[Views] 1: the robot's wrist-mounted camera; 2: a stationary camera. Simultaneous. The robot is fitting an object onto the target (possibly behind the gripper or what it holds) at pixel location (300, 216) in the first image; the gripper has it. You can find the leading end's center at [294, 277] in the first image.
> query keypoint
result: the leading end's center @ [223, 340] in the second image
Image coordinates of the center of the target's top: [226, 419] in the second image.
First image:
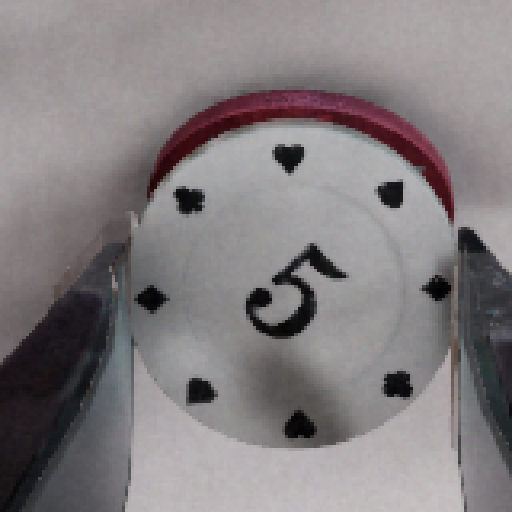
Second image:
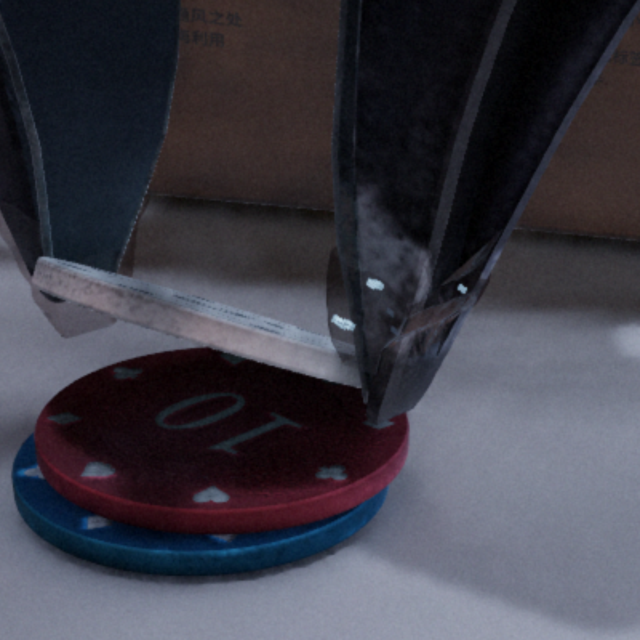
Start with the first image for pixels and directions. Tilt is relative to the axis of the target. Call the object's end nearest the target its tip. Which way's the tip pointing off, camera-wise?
Away from the camera.
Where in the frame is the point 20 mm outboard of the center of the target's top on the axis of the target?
[289, 373]
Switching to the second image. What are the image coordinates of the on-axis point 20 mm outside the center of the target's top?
[217, 239]
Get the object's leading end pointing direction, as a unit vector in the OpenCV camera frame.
[-0.29, 0.95, 0.11]
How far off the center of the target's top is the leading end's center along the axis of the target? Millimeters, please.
9 mm
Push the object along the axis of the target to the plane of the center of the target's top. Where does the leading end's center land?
[227, 417]
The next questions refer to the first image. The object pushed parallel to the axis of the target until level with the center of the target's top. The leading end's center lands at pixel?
[299, 214]
